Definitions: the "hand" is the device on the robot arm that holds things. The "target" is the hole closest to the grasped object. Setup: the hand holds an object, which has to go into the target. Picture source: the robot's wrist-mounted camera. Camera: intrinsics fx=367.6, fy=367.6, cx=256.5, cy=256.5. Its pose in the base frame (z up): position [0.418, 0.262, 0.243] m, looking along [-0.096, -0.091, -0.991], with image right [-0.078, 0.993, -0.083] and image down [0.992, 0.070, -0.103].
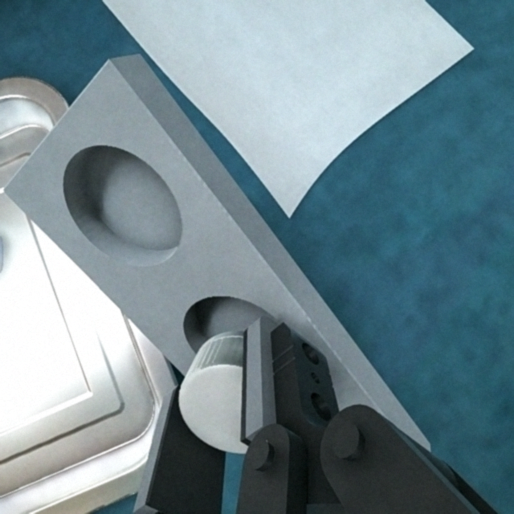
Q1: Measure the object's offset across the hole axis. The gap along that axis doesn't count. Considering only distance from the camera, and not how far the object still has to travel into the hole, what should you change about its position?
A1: Move it closer to the camera
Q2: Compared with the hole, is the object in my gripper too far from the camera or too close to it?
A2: It's too far from the camera.
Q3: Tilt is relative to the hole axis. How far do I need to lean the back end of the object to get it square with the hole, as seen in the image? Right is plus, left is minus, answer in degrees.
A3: -2°
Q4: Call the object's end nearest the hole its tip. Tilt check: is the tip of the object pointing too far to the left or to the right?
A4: left
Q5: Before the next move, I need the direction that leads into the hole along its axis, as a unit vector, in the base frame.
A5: [-0.63, 0.17, -0.76]
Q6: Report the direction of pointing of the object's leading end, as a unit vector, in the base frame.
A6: [-0.44, 0.06, -0.90]
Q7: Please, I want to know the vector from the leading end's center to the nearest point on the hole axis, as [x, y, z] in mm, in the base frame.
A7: [-4.0, -5.4, 2.1]
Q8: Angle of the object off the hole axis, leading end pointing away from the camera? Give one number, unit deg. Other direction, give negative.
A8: 15
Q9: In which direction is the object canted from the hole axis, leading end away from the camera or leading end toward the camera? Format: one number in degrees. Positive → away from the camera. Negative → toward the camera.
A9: 15
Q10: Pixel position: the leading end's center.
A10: (243, 374)
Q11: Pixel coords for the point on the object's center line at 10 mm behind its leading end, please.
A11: (236, 396)
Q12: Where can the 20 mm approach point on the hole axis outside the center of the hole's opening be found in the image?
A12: (213, 390)
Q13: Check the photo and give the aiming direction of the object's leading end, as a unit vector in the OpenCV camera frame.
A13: [0.17, -0.34, 0.93]
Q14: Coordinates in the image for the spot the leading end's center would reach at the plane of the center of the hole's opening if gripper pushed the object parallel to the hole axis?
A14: (251, 354)
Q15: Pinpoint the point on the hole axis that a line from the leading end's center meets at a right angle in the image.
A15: (226, 361)
